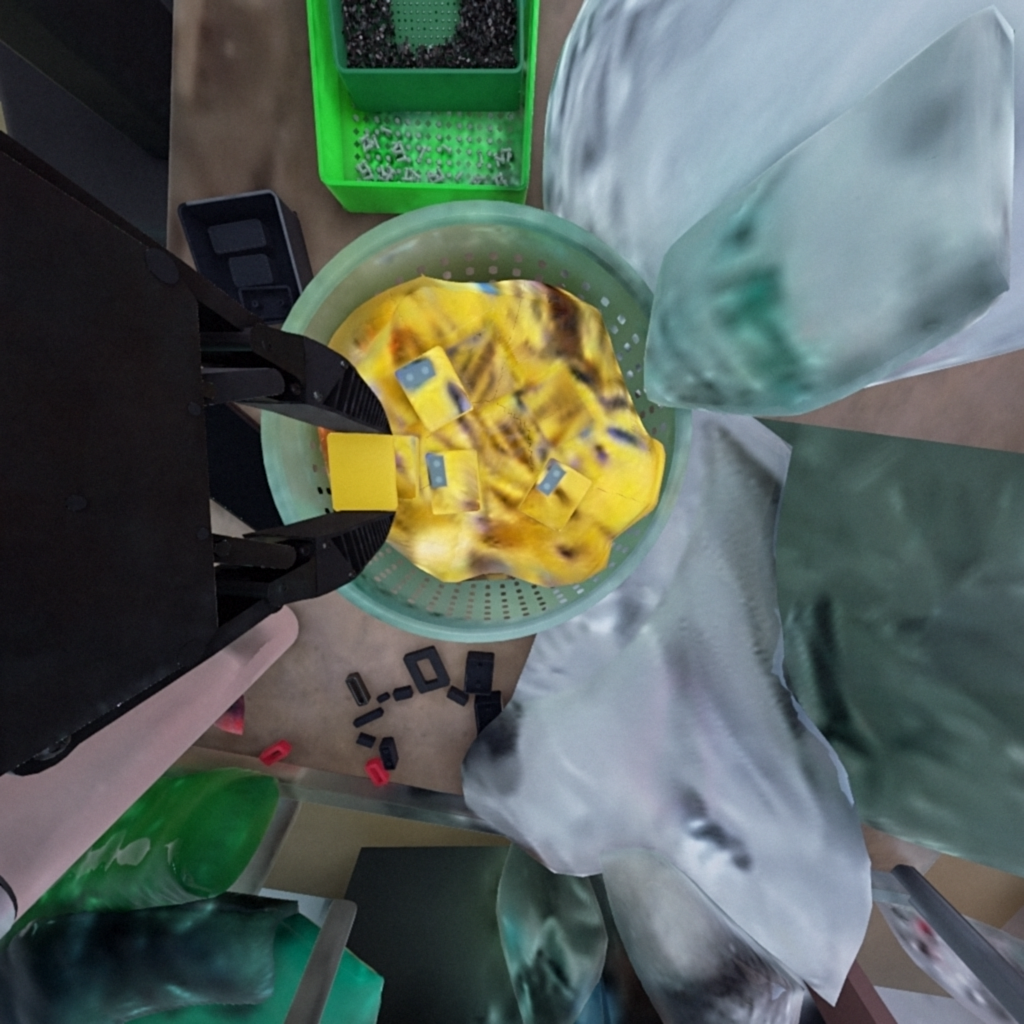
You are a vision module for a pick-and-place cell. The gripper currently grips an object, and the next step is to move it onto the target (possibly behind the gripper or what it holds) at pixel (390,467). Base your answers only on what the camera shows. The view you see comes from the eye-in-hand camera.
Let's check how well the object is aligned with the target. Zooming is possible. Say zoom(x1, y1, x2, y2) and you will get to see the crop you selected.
zoom(310, 390, 440, 520)
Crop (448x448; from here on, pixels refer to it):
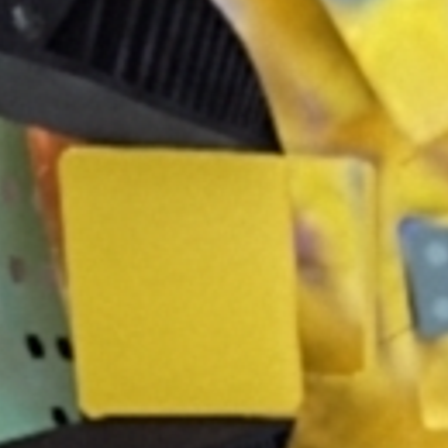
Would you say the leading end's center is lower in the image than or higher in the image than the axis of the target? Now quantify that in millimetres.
1.9 mm higher
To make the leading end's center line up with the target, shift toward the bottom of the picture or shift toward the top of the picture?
down
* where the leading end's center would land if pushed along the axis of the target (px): (257,263)
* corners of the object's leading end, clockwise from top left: (72,153), (290,153), (305,407), (94,412)
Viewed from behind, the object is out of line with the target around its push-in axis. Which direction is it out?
Counterclockwise
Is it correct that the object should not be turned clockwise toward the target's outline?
No
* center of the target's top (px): (278,268)
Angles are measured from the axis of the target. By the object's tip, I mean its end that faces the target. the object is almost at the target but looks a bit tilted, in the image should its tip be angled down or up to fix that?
its tip should be angled up.
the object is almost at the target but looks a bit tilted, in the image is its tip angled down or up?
its tip is angled down.
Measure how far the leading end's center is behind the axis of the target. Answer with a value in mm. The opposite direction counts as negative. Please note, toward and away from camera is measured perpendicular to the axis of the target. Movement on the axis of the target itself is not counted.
+3.3
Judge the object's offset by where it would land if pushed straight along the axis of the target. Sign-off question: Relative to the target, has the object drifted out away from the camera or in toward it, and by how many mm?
Out away from the camera, 3.3 mm
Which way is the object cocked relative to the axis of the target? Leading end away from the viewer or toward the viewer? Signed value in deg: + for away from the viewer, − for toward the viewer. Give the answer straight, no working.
+9
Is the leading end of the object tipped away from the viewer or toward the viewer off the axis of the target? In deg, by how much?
9 deg away
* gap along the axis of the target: 28.3 mm
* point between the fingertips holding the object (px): (215,285)
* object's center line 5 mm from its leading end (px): (182,284)
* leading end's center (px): (192,283)
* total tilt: 10 deg
